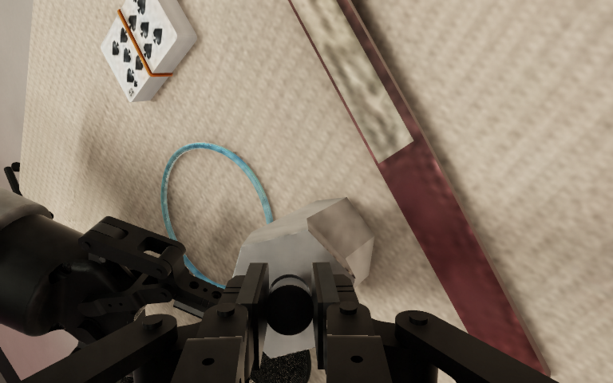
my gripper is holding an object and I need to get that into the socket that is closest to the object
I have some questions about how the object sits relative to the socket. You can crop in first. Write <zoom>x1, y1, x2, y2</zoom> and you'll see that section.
<zoom>240, 240, 360, 360</zoom>
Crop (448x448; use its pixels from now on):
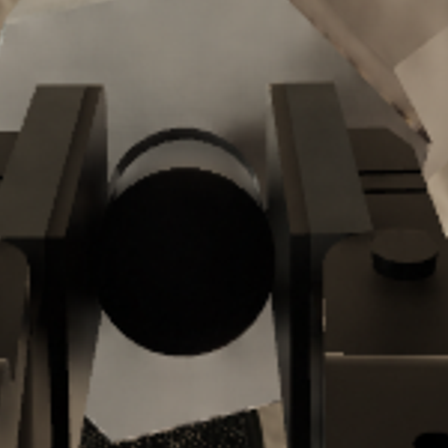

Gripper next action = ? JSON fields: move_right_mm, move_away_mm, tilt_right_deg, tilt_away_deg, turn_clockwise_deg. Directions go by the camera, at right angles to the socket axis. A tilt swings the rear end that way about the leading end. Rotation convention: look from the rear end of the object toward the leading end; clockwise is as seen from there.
{"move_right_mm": -0.3, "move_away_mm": 0.2, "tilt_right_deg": 0, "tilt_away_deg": 10, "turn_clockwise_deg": 0}

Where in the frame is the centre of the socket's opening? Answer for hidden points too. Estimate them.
x=183, y=204

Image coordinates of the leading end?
x=185, y=216

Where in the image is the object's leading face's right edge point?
x=261, y=221

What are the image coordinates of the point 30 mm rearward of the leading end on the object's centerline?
x=184, y=261

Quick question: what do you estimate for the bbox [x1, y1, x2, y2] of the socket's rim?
[105, 127, 261, 280]

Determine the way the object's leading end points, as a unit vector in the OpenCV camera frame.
[-0.04, 0.12, 0.99]

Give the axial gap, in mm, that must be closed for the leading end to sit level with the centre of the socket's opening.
5 mm

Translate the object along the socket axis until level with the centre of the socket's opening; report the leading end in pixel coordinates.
x=186, y=203
